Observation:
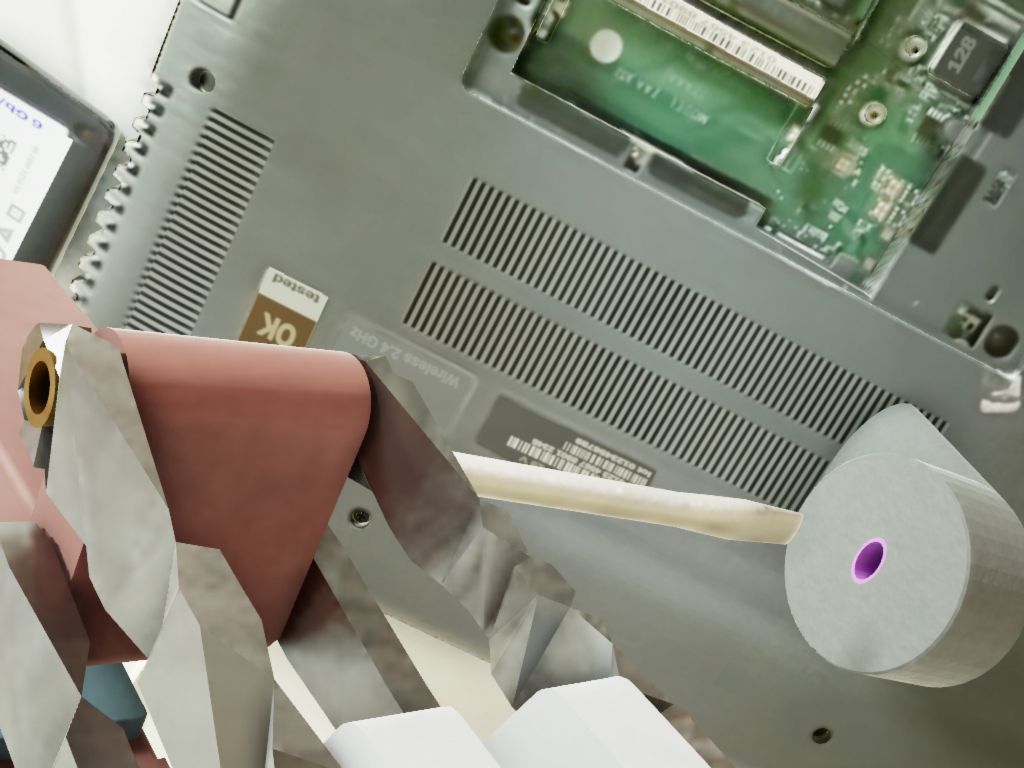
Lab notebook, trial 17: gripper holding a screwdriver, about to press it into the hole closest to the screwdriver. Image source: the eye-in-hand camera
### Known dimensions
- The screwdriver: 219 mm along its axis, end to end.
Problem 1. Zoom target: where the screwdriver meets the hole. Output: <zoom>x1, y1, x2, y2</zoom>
<zoom>620, 420, 920, 720</zoom>
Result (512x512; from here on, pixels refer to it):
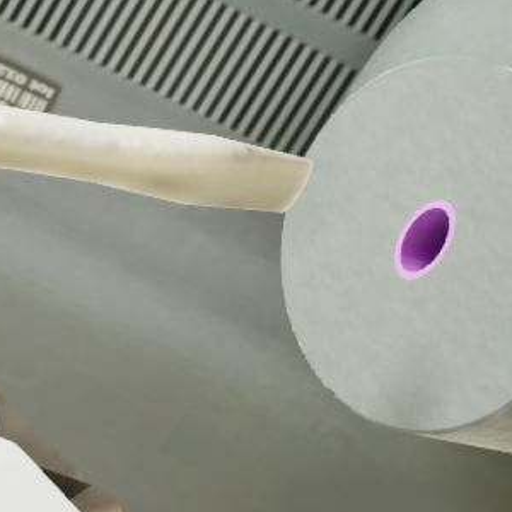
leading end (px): (297, 186)
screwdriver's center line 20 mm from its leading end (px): (176, 167)
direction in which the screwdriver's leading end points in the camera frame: [0.82, 0.17, 0.54]
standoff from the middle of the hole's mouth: 28 mm
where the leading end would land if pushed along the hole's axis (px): (444, 227)
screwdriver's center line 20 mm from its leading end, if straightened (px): (178, 152)
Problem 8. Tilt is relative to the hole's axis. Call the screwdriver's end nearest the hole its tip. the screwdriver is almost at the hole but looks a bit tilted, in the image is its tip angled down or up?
its tip is angled up.
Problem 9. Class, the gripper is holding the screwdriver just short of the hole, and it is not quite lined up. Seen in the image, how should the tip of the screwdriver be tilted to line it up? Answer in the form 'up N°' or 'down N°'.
down 5°
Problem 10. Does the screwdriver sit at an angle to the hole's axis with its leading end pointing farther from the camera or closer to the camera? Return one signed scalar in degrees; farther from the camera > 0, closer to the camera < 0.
+1
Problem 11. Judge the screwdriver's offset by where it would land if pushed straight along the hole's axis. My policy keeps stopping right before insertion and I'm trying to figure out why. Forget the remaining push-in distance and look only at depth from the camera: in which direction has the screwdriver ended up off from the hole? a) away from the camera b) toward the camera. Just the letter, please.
b
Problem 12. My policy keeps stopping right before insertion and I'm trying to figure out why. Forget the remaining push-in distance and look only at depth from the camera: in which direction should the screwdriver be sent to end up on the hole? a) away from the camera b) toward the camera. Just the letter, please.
a
